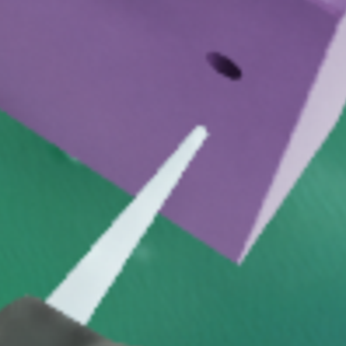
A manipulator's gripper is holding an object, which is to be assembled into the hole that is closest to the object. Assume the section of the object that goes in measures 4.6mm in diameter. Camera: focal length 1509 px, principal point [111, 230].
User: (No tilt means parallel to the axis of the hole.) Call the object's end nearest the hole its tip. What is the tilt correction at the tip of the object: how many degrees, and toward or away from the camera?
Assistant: 10° toward the camera
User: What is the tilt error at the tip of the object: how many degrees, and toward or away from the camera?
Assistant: 10° away from the camera
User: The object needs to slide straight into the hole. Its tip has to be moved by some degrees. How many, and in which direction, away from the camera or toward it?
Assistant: 10 degrees, toward the camera.
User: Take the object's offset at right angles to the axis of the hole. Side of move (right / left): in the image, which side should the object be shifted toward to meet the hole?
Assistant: Left
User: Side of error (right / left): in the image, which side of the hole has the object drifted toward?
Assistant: Right
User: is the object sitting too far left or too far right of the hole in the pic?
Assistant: too far right
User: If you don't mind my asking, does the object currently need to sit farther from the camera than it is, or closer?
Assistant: farther
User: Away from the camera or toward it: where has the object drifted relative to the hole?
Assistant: Toward it
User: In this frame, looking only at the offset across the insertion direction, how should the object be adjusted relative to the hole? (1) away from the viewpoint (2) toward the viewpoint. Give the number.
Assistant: 1
